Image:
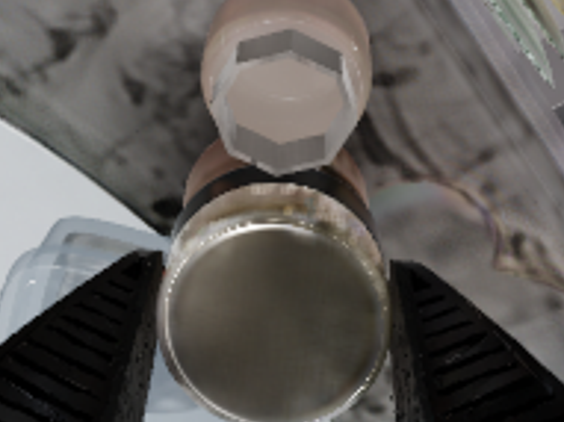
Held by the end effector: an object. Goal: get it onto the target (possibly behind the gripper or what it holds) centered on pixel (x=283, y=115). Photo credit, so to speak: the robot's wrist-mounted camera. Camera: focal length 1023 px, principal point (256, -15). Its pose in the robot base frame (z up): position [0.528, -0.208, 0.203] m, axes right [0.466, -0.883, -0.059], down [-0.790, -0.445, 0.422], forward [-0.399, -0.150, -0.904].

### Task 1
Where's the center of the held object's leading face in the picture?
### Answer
(275, 284)
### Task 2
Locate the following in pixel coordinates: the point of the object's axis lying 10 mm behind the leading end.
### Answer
(273, 316)
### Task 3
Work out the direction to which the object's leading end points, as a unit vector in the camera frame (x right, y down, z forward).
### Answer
[0.04, -0.17, 0.98]
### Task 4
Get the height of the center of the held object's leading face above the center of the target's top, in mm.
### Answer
46.7 mm
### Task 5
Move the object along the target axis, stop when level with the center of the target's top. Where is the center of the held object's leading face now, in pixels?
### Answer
(285, 122)
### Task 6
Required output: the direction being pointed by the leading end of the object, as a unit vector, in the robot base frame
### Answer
[-0.24, -0.11, -0.96]
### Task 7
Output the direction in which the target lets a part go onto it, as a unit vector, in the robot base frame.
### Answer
[0.00, 0.00, -1.00]
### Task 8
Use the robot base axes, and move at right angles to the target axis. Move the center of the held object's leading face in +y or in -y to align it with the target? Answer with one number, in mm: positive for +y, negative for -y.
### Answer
+1.1
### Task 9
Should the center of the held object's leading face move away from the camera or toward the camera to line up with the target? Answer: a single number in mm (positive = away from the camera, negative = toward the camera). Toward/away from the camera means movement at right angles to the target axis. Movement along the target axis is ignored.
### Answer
-1.6
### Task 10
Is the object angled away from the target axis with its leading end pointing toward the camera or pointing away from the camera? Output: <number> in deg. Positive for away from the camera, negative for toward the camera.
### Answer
+15
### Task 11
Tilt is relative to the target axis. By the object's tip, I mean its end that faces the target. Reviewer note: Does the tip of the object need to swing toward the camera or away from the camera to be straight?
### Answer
The tip needs to swing 15° toward the camera.
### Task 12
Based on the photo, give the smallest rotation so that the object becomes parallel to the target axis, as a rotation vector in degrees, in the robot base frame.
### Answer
[6, -14, 0]
